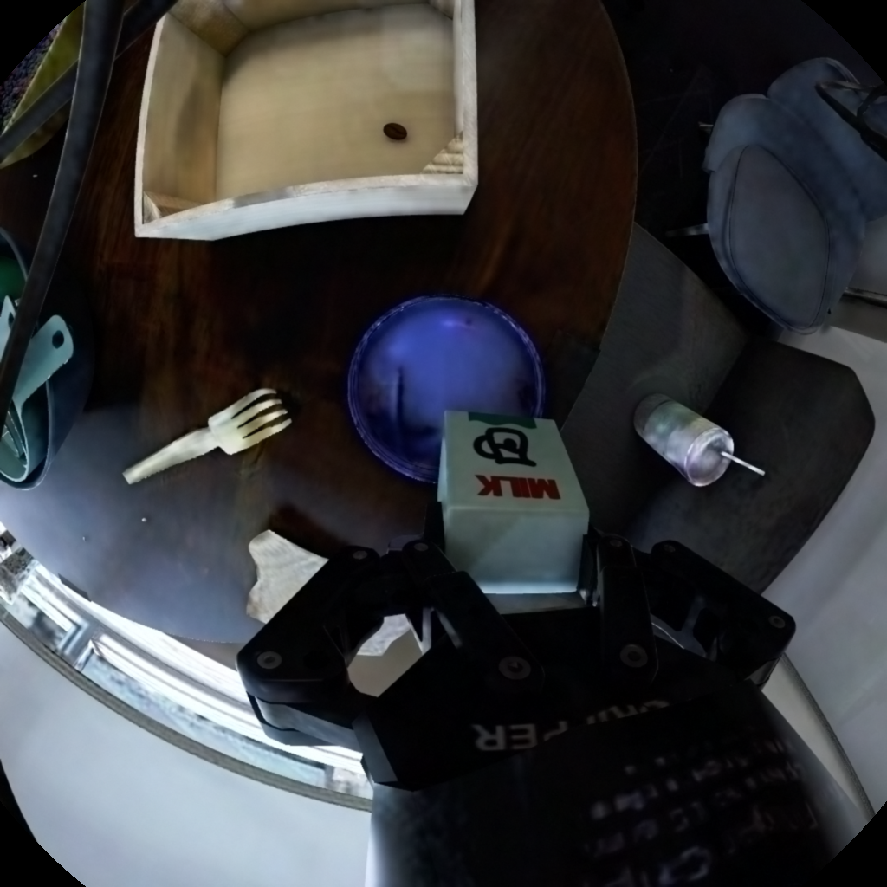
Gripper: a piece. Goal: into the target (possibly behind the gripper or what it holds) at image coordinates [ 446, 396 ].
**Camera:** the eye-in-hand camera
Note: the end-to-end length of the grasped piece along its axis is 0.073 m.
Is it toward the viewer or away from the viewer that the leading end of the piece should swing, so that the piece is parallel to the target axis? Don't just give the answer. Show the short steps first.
Leading end at [493, 455]
50 mm back along its center line: [504, 540]
If it were straight, that would be at [508, 515]
The difference has a component of 26.1 px away from the viewer
At about 2.06 px/mm, that's 26.1 / 2.06 = 12.7 mm
Its tail end leans asin(12.7 / 50) = 15° that way, so its leading end points toward the viewer
So: away

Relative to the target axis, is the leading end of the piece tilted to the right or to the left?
right

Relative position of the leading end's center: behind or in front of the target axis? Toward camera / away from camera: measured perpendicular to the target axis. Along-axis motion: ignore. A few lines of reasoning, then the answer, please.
Leading end at [493, 455], target at [446, 396]
Gap along the axis ≈ 7.3 mm
Pushed straight in, it lands at [491, 449]
Its miss has a component of 60.7 px away from the viewer
Scale that way ≈ 1.93 px/mm
Offset = 60.7 / 1.93 = 31.5 mm
So: behind

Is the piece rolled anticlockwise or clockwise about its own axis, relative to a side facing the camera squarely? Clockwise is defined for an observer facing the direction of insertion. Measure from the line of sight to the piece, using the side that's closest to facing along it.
clockwise

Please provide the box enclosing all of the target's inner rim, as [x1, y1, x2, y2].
[351, 297, 542, 481]

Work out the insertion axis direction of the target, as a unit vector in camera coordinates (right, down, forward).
[-0.01, -0.41, 0.91]

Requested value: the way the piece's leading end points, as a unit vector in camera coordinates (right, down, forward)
[0.00, -0.64, 0.77]

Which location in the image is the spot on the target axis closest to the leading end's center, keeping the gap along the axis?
[446, 400]
